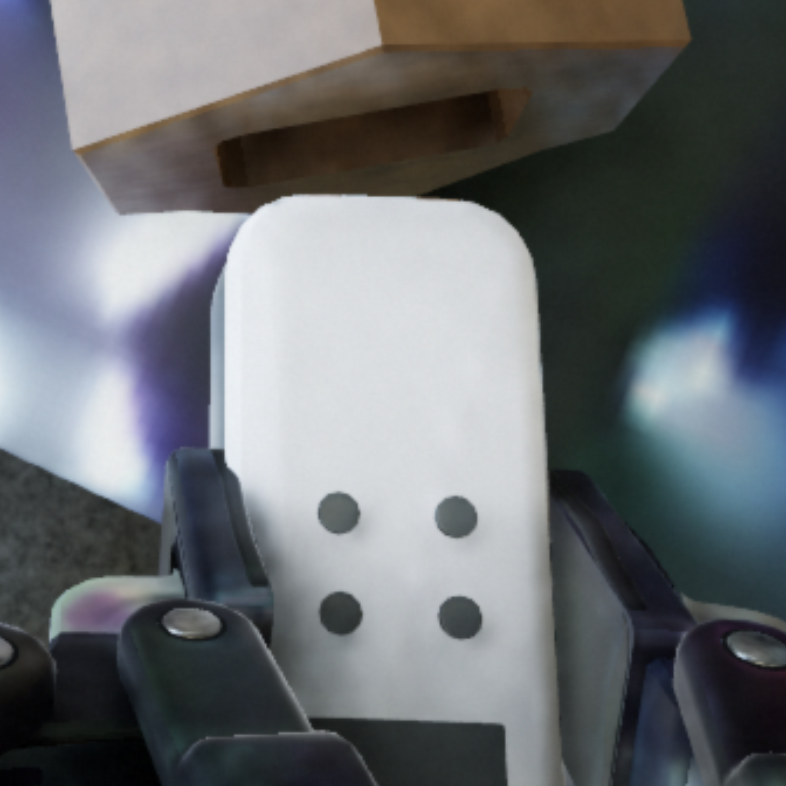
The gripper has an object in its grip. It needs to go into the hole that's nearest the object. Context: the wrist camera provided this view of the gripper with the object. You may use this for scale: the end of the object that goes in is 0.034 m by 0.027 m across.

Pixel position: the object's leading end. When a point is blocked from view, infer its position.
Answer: (362, 222)
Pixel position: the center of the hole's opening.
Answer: (367, 141)
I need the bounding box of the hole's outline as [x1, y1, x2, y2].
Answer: [211, 82, 538, 191]
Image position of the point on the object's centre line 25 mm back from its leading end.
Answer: (368, 432)
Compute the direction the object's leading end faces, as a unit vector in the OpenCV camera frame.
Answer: [0.03, -0.96, 0.29]
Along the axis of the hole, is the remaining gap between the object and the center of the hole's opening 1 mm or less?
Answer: no
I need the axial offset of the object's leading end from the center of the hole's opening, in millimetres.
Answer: 11.8
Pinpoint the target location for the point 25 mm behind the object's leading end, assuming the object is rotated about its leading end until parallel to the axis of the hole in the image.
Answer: (401, 432)
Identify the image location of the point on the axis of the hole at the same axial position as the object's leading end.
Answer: (384, 232)
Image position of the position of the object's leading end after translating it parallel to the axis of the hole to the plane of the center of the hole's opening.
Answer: (345, 126)
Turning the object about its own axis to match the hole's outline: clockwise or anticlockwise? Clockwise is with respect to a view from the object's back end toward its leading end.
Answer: anticlockwise
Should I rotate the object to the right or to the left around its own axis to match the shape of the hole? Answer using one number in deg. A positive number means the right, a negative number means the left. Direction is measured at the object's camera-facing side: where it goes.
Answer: -9
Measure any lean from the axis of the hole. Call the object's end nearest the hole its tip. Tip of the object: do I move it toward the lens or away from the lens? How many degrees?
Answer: Toward the lens, 8°
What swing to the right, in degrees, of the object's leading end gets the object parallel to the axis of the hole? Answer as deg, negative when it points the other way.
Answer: -8
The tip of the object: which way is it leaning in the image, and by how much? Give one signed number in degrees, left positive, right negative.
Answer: -8°
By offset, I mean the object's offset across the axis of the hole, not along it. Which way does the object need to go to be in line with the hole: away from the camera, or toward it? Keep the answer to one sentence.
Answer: It needs to go away from the camera.
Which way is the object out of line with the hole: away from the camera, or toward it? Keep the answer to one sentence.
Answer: It is out of line toward the camera.
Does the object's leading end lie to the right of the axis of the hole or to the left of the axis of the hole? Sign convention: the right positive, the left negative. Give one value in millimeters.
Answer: -2.3
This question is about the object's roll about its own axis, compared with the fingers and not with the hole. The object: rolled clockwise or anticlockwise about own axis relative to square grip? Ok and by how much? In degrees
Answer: 0 deg
